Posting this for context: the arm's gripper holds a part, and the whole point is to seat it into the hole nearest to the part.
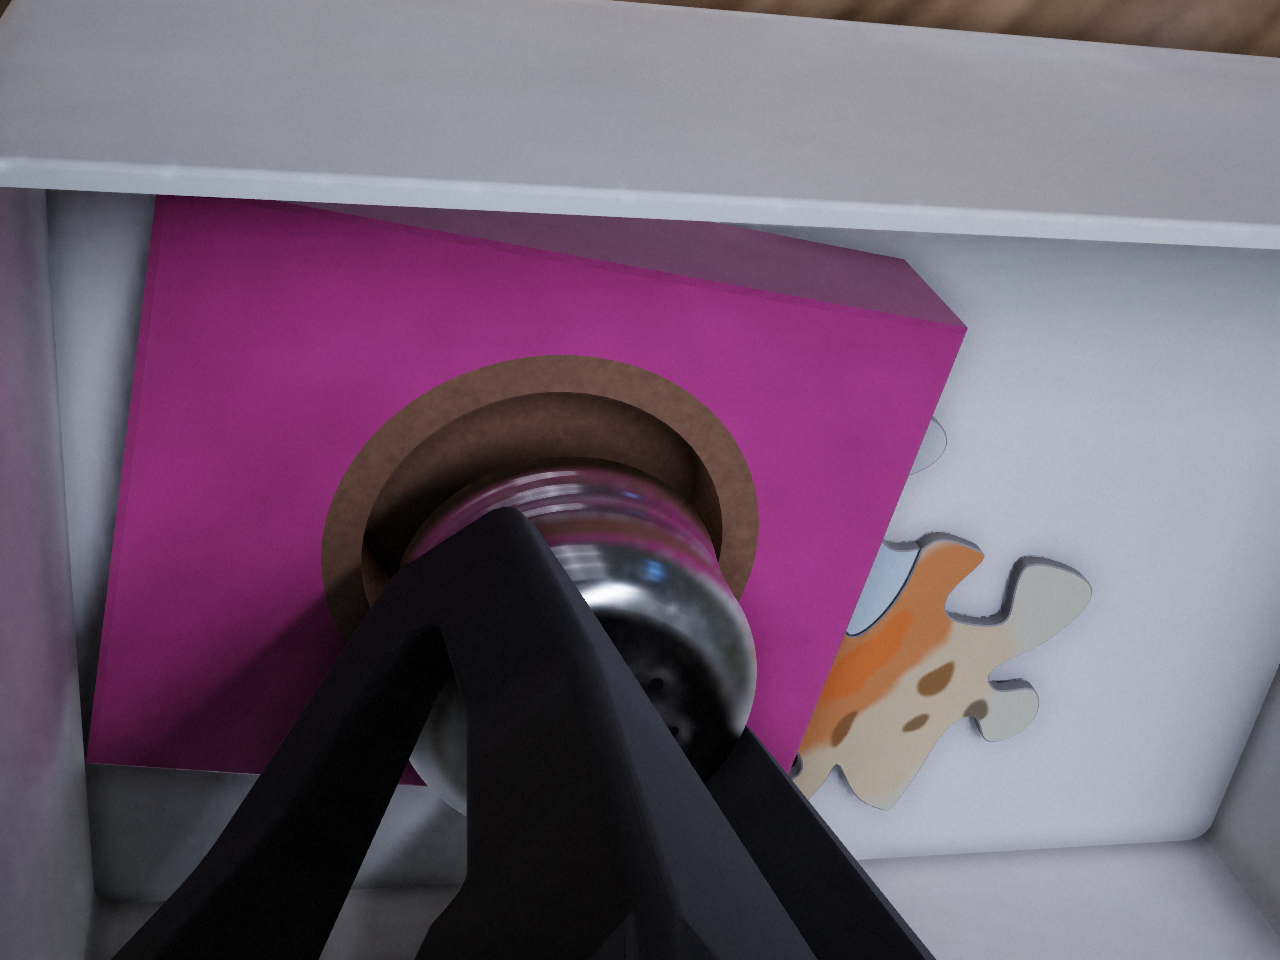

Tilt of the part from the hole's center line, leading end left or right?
right
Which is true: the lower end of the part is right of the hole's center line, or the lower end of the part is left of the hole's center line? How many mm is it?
0.1 mm right
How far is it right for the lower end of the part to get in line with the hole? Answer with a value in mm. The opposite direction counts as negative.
-0.1
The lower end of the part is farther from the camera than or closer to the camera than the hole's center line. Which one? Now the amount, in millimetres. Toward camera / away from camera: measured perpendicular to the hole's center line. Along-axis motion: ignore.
4.3 mm farther
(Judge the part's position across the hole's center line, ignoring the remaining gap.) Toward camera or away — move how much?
4.3 mm toward the camera.
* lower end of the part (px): (558, 595)
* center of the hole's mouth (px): (546, 554)
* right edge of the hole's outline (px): (720, 506)
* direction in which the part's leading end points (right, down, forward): [-0.17, -0.52, 0.83]
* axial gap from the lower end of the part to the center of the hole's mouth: 1.5 mm
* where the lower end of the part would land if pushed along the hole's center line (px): (556, 586)
